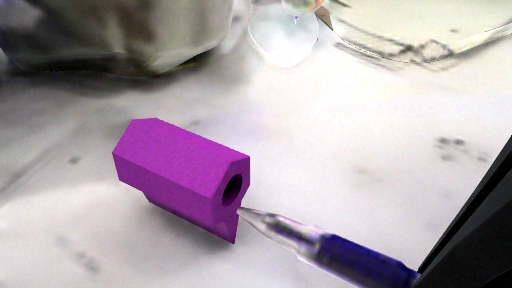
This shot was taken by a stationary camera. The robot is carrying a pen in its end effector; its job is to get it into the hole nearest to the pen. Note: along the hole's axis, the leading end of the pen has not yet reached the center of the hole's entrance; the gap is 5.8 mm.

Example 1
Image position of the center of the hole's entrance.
(232, 191)
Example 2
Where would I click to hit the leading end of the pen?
(238, 210)
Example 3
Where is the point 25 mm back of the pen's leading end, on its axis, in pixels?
(303, 240)
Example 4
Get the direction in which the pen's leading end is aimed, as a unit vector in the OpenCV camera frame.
[-0.85, -0.33, 0.41]
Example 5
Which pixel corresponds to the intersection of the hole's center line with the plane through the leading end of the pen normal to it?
(246, 197)
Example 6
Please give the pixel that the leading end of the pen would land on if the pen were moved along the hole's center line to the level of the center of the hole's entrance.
(224, 203)
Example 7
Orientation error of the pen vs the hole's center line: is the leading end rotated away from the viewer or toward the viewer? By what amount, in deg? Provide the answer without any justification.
1.4° away
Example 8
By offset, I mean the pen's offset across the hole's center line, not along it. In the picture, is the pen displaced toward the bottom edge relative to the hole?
Yes
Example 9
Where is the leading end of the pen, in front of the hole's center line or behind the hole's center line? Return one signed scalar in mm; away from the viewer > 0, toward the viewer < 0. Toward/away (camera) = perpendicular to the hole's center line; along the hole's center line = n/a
-1.6
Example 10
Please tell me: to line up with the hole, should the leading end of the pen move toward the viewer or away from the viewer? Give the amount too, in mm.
1.6 mm away
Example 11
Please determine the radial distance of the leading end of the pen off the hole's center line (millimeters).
5.4
